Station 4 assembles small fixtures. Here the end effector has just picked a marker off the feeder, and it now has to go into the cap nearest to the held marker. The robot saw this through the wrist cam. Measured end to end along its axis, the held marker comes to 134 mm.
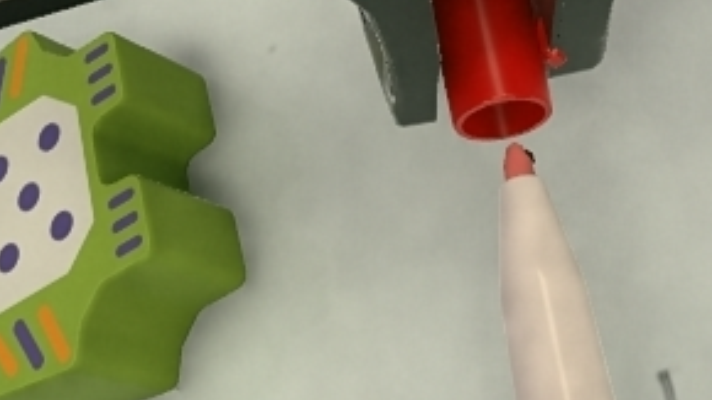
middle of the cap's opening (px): [503, 119]
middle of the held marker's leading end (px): [514, 143]
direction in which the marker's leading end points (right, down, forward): [-0.17, -0.86, 0.49]
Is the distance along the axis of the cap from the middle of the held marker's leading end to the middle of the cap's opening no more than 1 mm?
no
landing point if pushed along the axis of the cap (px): [503, 91]
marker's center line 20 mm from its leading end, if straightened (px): [557, 344]
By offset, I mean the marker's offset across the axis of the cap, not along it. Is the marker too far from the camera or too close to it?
Too close to the camera, by 6.7 mm.
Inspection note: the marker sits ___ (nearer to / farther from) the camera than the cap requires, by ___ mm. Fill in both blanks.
Nearer to, 6.7 mm
